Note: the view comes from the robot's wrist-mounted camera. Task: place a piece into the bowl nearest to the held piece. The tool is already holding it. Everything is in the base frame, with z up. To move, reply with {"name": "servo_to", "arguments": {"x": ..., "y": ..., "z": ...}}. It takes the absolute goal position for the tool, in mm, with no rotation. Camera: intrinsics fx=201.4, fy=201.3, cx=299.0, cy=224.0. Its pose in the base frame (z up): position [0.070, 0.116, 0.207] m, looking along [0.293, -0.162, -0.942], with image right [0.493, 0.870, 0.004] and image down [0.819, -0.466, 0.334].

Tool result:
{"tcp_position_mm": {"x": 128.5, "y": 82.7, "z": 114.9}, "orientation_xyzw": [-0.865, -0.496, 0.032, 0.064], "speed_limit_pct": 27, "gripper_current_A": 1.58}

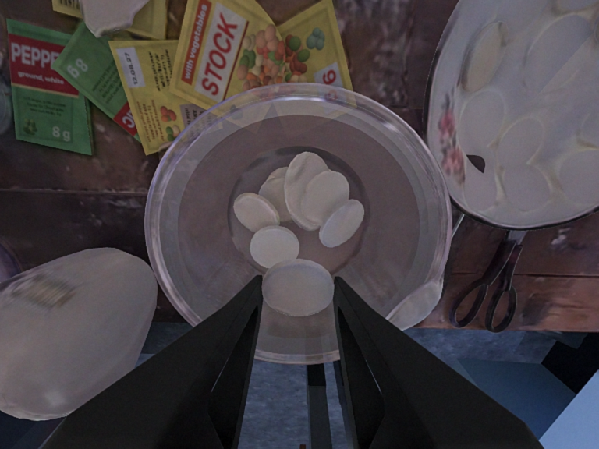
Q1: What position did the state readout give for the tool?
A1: {"x": 128.5, "y": 82.7, "z": 114.9}
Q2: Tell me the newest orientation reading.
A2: [-0.865, -0.496, 0.032, 0.064]
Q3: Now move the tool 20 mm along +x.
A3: {"name": "servo_to", "arguments": {"x": 148.5, "y": 82.7, "z": 114.9}}
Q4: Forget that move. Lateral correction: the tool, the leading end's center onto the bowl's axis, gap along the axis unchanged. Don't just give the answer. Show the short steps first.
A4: Now at {"x": 128.5, "y": 82.7, "z": 114.9}
Move by {"x": -8.7, "y": 5.6, "z": 0.0}
x: 128.5 - 8.7 = 119.8
y: 82.7 + 5.6 = 88.3
z: 114.9 + 0.0 = 114.9
=> {"name": "servo_to", "arguments": {"x": 119.8, "y": 88.3, "z": 114.9}}
